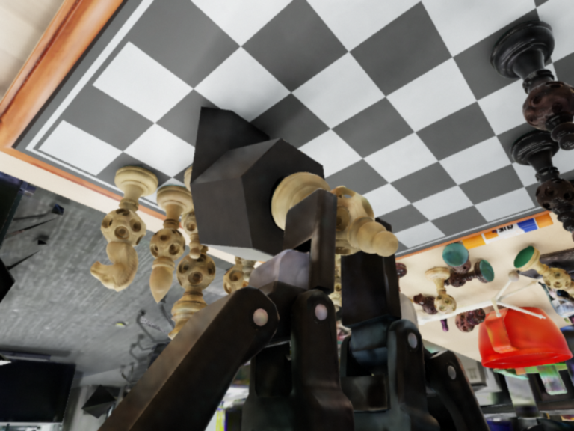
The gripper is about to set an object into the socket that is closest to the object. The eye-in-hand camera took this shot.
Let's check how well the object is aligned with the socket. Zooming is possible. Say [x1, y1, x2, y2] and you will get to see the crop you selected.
[140, 70, 480, 410]
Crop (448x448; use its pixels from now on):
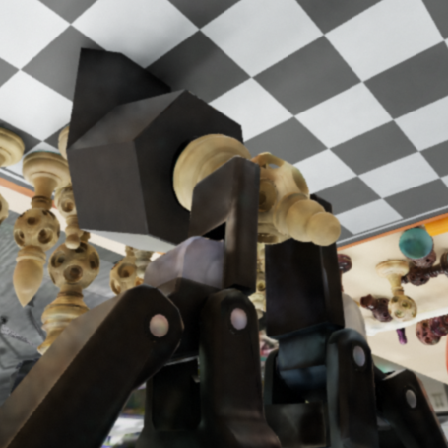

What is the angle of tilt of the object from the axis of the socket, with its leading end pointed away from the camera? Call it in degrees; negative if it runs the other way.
21

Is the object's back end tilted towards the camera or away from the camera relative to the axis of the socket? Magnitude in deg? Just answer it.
21° towards

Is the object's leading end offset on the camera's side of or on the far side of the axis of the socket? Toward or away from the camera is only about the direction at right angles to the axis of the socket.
Camera's side

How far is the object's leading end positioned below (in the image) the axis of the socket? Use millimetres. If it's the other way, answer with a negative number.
-0.3

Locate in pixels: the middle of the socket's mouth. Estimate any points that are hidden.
(199, 175)

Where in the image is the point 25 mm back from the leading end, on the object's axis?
(243, 189)

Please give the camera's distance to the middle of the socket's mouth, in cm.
18.0 cm

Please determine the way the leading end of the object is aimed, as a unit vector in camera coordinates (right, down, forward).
[-0.38, -0.22, 0.90]

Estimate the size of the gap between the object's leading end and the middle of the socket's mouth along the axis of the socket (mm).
9.2

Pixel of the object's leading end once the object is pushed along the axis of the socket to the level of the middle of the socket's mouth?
(191, 174)

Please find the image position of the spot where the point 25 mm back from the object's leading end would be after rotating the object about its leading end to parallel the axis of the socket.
(265, 170)
